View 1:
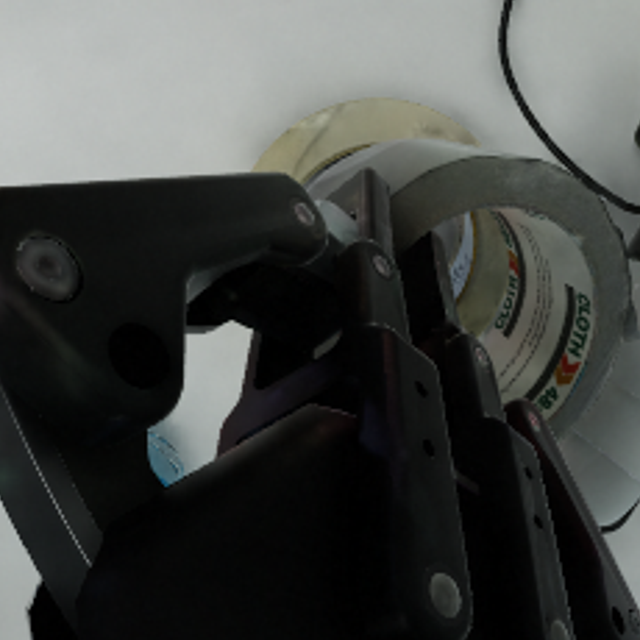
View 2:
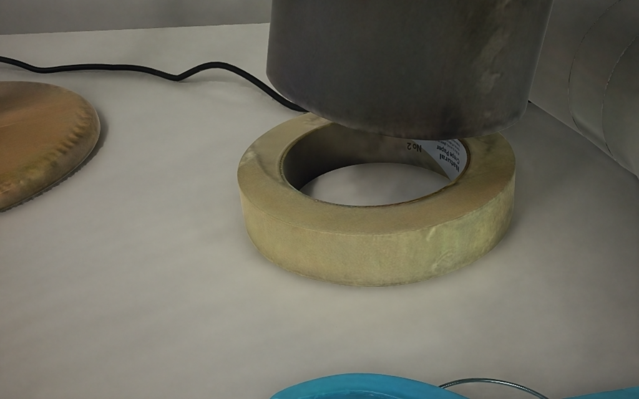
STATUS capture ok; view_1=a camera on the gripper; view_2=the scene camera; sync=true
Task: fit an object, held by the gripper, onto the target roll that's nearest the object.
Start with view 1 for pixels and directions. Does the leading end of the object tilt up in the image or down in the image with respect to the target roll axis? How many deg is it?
8 degrees up
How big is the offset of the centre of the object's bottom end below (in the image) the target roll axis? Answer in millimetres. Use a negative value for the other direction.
10.8
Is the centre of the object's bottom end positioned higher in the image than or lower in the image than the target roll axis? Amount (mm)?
10.8 mm lower
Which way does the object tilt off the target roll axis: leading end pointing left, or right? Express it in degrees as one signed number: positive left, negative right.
7
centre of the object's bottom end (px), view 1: (411, 290)
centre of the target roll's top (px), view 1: (380, 247)
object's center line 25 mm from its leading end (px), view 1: (443, 316)
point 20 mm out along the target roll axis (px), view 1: (393, 254)
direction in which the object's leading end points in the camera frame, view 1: [-0.30, -0.14, 0.94]
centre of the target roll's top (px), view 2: (373, 157)
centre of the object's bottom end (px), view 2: (396, 84)
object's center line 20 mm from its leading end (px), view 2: (404, 35)
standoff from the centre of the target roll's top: 33.6 mm
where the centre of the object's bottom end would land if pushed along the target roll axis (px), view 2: (398, 159)
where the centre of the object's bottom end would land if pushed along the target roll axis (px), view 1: (387, 274)
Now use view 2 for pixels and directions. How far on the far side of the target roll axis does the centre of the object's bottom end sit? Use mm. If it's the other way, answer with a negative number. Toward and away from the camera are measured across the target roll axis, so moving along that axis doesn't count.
-3.6
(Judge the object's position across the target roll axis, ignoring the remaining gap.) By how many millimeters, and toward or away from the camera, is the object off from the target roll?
3.6 mm toward the camera.
